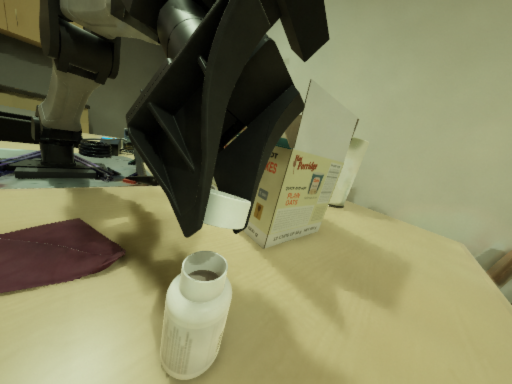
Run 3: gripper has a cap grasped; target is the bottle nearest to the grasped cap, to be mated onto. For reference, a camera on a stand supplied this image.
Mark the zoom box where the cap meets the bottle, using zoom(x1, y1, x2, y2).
zoom(130, 170, 260, 300)
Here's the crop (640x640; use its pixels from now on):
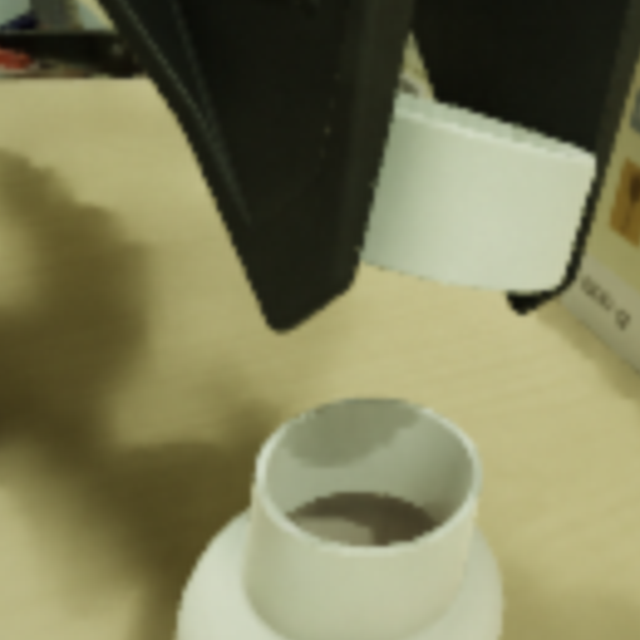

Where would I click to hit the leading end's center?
[412, 237]

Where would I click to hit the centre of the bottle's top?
[374, 465]

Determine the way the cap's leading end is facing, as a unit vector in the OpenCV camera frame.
[-0.29, 0.96, -0.01]

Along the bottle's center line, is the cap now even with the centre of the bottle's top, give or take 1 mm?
no

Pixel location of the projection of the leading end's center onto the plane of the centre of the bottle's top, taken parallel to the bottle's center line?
[371, 466]

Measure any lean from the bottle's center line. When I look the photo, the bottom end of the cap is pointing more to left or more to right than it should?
left

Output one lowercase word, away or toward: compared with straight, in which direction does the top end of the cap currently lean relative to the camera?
away
